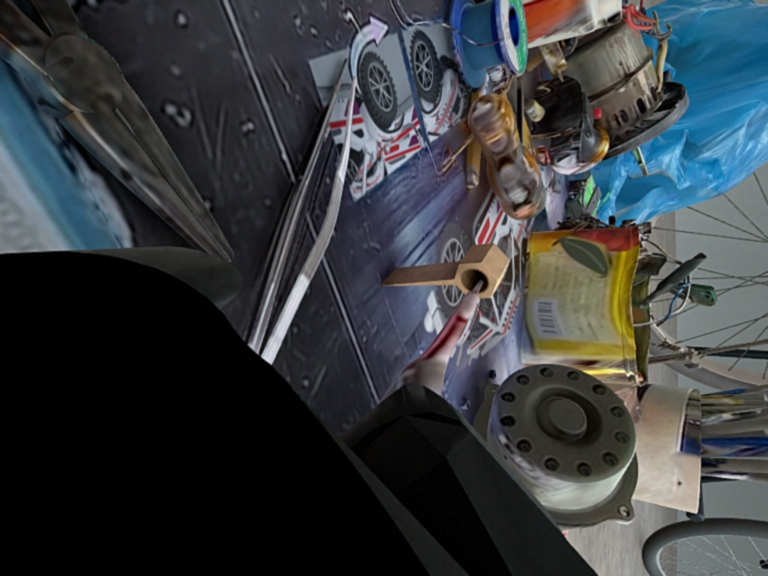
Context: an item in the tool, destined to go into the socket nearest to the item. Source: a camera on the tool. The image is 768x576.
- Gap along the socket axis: 1 mm
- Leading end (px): [481, 281]
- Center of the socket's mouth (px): [474, 281]
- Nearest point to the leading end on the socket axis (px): [474, 282]
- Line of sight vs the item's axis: 36°
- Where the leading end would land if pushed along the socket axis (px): [481, 280]
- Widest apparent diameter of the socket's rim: 27 px
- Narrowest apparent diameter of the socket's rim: 21 px

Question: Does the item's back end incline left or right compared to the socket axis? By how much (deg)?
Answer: 1° right
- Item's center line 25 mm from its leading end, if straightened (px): [458, 317]

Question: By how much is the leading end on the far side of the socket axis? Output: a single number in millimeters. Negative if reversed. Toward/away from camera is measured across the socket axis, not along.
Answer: -2
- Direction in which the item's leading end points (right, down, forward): [0.45, -0.52, 0.73]
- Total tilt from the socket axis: 1°
